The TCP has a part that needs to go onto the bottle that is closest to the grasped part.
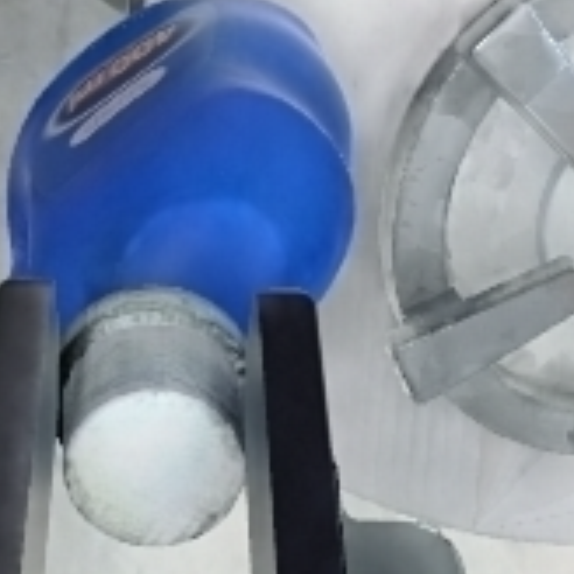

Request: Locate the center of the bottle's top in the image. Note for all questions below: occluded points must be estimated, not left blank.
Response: (184, 313)
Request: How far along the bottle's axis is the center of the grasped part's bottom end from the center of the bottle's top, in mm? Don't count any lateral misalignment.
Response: 20.5 mm
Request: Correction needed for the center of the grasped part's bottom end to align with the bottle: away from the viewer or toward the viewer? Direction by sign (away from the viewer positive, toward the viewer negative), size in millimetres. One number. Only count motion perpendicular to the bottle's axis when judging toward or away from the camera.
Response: 0.7
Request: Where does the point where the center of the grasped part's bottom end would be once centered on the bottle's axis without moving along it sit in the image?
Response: (192, 380)
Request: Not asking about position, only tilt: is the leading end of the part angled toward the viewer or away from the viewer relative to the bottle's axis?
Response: Away
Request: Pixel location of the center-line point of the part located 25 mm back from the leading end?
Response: (154, 474)
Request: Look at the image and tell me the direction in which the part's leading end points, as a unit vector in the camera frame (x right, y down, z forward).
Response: [0.00, -0.18, 0.98]
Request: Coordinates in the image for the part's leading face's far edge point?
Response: (161, 467)
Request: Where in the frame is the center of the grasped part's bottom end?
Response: (152, 379)
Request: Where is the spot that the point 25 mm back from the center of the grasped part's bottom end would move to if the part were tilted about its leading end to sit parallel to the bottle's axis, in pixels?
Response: (158, 487)
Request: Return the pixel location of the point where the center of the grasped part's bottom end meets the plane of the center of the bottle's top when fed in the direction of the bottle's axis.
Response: (149, 311)
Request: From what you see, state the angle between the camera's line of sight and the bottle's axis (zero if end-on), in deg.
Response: 25°
